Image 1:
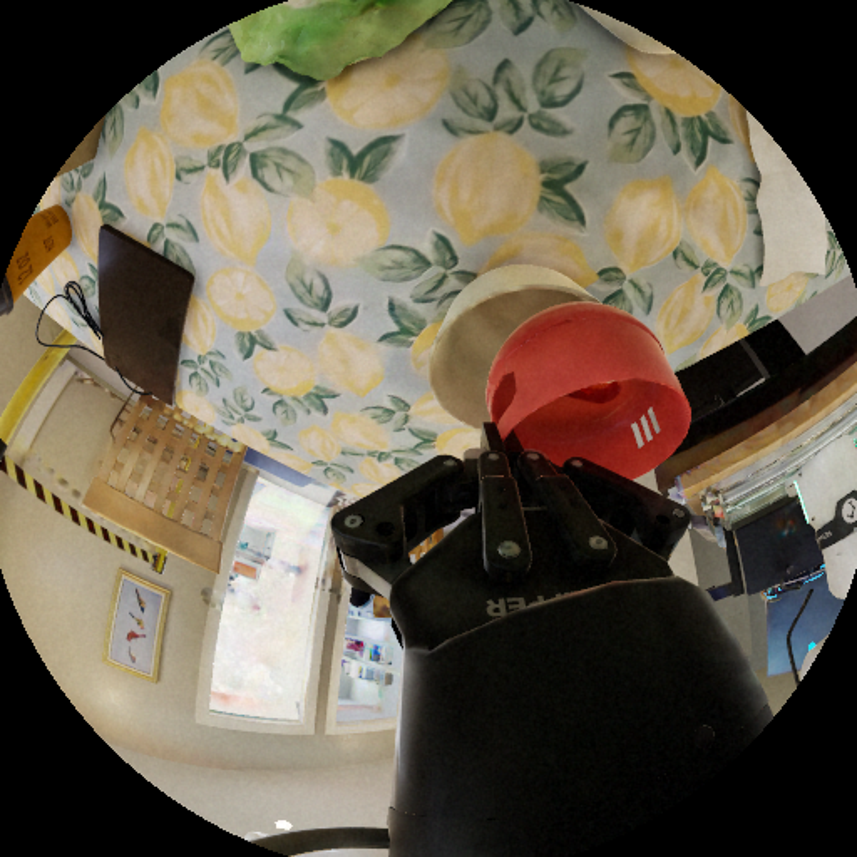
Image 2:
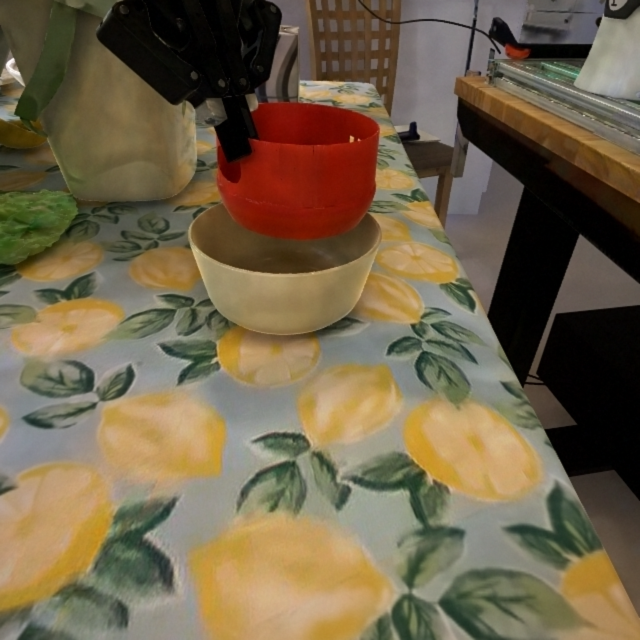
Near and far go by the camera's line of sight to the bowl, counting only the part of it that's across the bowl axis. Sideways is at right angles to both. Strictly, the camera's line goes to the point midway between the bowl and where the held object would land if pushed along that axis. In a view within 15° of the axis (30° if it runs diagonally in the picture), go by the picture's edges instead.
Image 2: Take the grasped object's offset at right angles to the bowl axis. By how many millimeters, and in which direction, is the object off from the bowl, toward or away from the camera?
28.3 mm away from the camera
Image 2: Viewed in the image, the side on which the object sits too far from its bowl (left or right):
Right
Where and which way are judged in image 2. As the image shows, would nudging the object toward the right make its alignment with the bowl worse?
Yes
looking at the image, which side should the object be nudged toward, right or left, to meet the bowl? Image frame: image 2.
left
